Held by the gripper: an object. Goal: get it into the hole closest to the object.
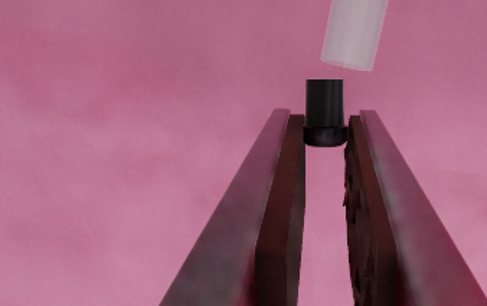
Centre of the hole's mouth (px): (346, 64)
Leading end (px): (324, 79)
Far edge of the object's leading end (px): (325, 79)
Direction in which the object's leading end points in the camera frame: [0.00, -0.99, -0.15]
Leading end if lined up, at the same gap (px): (342, 82)
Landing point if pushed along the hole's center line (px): (328, 61)
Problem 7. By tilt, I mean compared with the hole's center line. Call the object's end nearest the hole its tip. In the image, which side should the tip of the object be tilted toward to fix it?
Right
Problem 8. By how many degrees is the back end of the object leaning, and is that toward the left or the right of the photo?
12°, toward the right.
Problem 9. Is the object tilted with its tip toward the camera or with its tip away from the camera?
It's tilted 8° with its tip away from the camera.
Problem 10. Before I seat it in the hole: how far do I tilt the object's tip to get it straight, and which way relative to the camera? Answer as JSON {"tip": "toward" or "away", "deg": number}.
{"tip": "toward", "deg": 8}
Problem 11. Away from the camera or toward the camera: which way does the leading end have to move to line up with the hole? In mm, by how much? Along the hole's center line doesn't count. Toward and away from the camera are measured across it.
Unclear from this view: probably between 5.0 mm toward and 7.0 mm away. I'd look again from closer, or from another side.
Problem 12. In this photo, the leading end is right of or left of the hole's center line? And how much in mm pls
Left, 3.3 mm
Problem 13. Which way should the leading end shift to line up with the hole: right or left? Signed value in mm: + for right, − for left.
3.3
